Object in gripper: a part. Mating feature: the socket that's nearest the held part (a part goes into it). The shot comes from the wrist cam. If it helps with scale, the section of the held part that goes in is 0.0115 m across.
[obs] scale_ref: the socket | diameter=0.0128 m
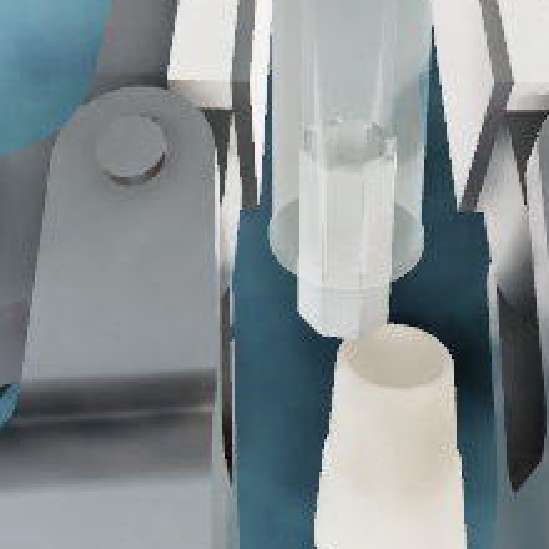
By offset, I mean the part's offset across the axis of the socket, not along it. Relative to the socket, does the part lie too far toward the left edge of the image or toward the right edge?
It lies too far toward the left edge.

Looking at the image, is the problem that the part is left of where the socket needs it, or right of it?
It's left of it.

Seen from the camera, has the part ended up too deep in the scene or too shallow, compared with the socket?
Too deep

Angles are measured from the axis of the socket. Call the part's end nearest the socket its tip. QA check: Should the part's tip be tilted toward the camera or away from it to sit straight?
The tip should be tilted 10.2° toward the camera.

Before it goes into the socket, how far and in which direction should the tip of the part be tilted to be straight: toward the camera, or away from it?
10.2° toward the camera
